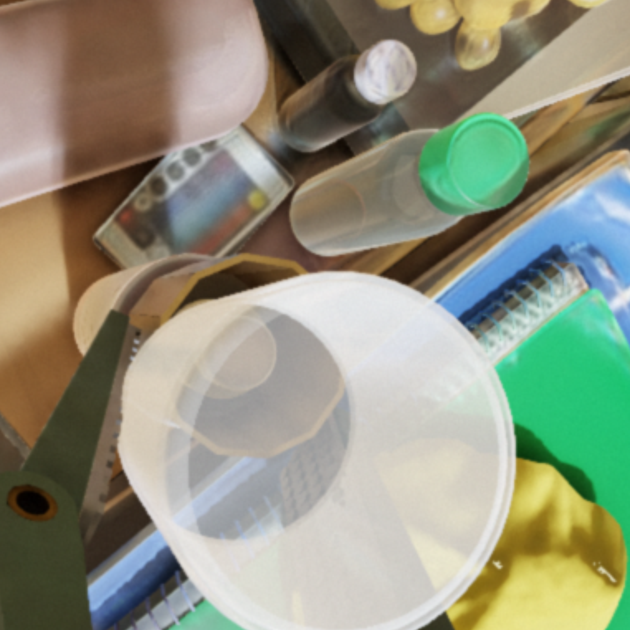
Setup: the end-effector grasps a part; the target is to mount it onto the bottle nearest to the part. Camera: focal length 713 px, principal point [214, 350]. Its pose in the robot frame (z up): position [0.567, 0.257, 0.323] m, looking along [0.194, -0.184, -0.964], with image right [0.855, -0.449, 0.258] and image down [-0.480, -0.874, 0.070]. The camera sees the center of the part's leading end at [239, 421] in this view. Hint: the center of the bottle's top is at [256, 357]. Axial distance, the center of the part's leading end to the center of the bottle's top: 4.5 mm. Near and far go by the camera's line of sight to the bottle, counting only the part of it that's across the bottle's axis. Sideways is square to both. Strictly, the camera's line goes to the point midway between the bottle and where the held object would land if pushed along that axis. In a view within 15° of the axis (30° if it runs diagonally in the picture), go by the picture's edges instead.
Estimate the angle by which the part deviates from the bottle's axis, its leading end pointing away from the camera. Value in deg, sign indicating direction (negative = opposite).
4.1

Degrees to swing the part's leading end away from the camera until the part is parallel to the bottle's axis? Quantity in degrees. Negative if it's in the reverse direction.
-4.1

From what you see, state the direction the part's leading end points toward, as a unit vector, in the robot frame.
[0.01, -0.09, -1.00]

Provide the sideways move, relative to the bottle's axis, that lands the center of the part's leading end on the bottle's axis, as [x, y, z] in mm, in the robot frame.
[9.7, 8.3, 0.0]

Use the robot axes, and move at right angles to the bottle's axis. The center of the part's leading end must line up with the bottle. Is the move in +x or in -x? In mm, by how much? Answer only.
+x, 9.7 mm

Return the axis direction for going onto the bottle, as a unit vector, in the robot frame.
[0.00, 0.00, -1.00]

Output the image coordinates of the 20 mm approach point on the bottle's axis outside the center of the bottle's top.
[292, 366]

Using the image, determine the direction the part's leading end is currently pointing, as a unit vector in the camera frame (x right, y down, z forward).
[-0.21, 0.00, 0.98]

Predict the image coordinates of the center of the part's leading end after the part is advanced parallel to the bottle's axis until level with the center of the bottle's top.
[232, 417]
